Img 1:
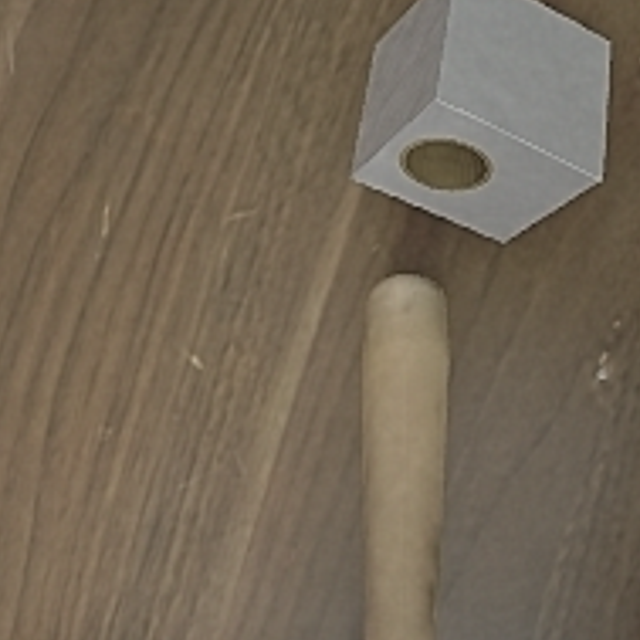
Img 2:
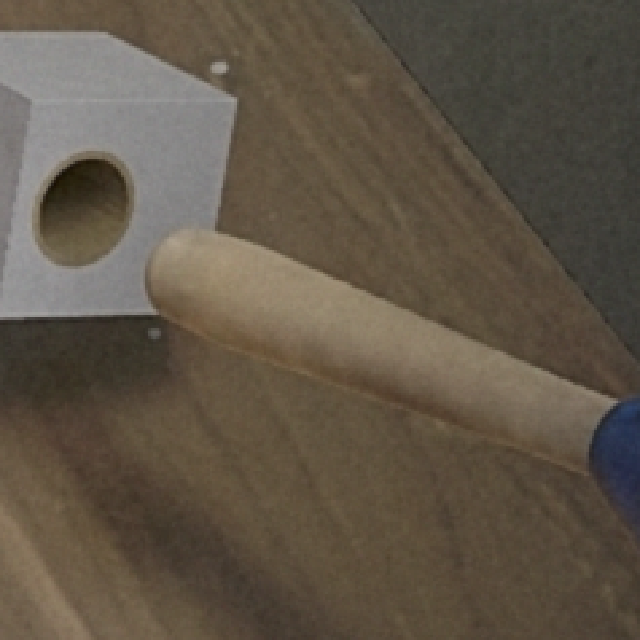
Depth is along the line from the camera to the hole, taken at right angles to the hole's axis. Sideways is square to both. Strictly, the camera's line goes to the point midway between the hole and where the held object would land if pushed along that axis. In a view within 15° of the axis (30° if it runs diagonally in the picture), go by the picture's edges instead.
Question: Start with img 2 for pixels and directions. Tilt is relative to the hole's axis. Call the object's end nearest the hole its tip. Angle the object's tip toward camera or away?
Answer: away

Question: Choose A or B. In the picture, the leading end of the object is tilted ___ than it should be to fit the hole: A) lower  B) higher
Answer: A

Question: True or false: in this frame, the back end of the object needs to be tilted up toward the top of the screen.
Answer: False

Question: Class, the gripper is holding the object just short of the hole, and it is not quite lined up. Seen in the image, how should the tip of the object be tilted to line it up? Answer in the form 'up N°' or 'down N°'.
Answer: up 5°

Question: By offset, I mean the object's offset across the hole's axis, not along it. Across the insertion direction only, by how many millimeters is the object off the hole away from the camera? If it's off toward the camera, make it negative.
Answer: -5 mm

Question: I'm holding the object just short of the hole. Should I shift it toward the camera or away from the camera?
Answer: I should shift it away from the camera.
